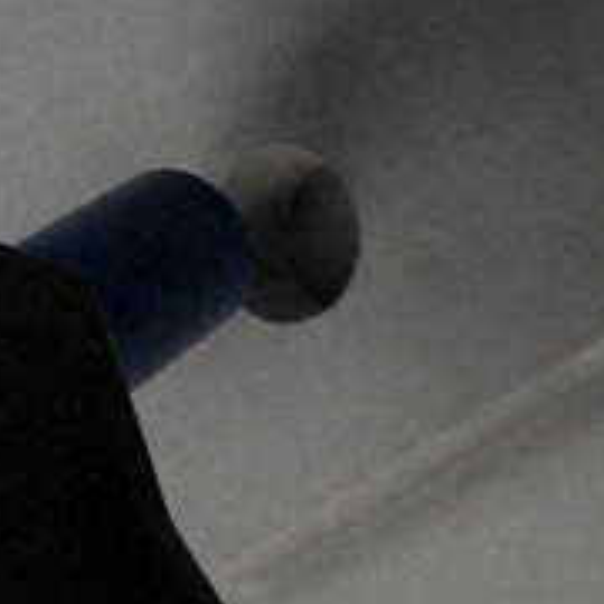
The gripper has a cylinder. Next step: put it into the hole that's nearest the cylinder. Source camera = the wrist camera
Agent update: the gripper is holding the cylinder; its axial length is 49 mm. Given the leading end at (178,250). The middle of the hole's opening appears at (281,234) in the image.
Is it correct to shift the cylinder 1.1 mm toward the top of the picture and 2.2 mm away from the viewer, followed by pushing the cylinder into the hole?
No. That move goes the wrong way. Swing the cylinder's back end 17 degrees toward the top of the picture and 4 degrees away from the viewer, pivoting on its leading end. Shift the cylinder 1.1 mm toward the top of the picture and 2.2 mm toward the viewer. Then guide it straight in.

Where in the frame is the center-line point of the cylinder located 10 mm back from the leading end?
(121,286)

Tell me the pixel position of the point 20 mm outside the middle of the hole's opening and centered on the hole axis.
(157,237)

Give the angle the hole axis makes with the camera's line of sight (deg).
32

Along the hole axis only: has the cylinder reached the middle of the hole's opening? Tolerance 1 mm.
no

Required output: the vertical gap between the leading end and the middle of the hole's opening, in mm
14.0

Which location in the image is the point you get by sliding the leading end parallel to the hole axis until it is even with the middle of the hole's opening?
(262,247)
